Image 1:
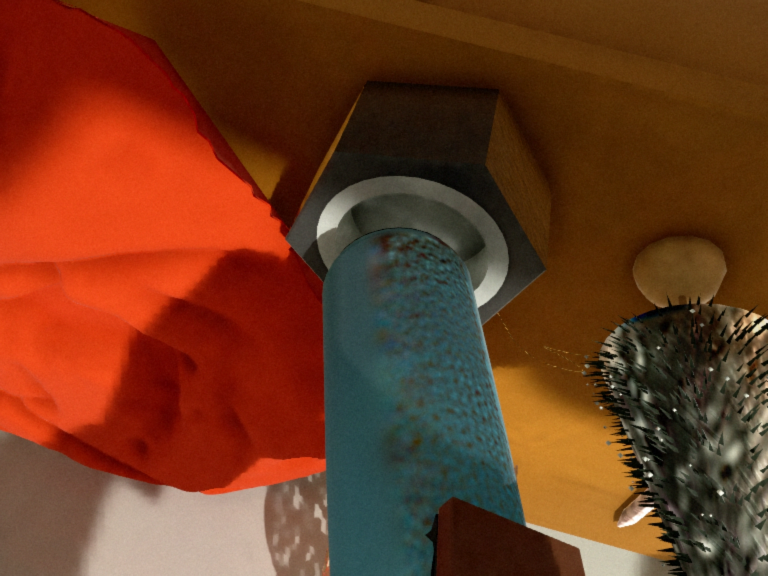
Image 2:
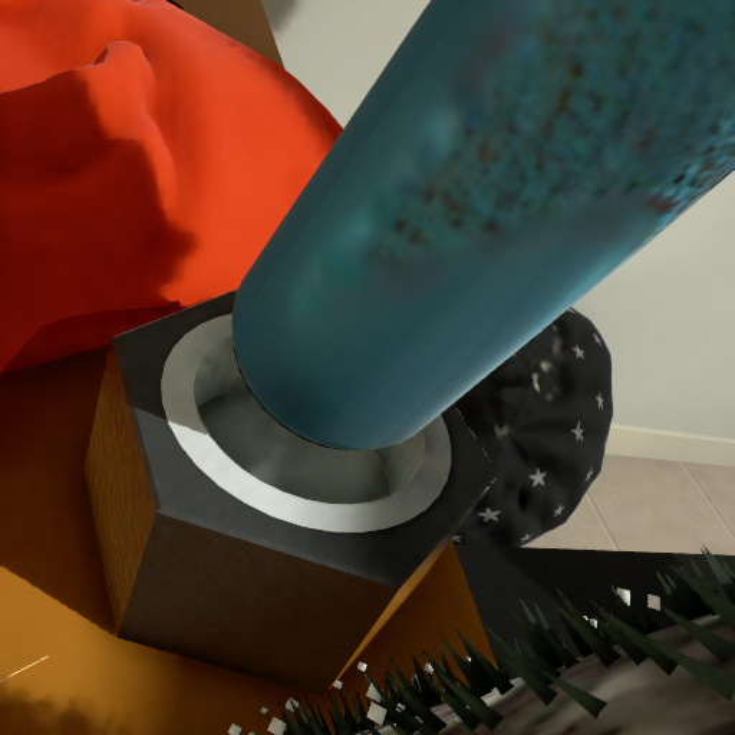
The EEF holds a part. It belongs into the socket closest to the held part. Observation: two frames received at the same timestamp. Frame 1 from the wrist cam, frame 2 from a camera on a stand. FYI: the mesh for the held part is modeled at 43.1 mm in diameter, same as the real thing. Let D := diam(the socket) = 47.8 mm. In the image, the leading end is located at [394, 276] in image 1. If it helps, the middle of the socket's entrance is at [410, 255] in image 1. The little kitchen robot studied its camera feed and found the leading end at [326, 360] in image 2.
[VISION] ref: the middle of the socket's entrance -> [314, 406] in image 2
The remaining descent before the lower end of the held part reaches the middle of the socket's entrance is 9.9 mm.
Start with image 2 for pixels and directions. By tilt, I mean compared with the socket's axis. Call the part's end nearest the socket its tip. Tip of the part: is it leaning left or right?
Left.
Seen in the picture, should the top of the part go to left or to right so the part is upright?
left
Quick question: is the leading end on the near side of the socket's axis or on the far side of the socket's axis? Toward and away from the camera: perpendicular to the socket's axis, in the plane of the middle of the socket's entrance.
Far side
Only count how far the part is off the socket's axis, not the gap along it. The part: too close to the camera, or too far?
Too far
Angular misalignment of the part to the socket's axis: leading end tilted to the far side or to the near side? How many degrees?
Far side, 12 degrees
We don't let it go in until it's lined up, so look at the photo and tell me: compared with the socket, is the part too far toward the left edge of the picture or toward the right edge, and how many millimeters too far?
Toward the left edge, 1.7 mm
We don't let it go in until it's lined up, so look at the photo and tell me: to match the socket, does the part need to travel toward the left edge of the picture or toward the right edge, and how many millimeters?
Toward the right edge, 1.7 mm
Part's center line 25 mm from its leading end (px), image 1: [402, 340]
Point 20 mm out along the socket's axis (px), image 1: [396, 303]
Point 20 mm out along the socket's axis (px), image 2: [349, 330]
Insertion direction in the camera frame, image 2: [-0.36, 0.73, 0.58]
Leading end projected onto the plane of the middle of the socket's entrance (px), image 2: [309, 396]
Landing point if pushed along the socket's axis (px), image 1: [401, 254]
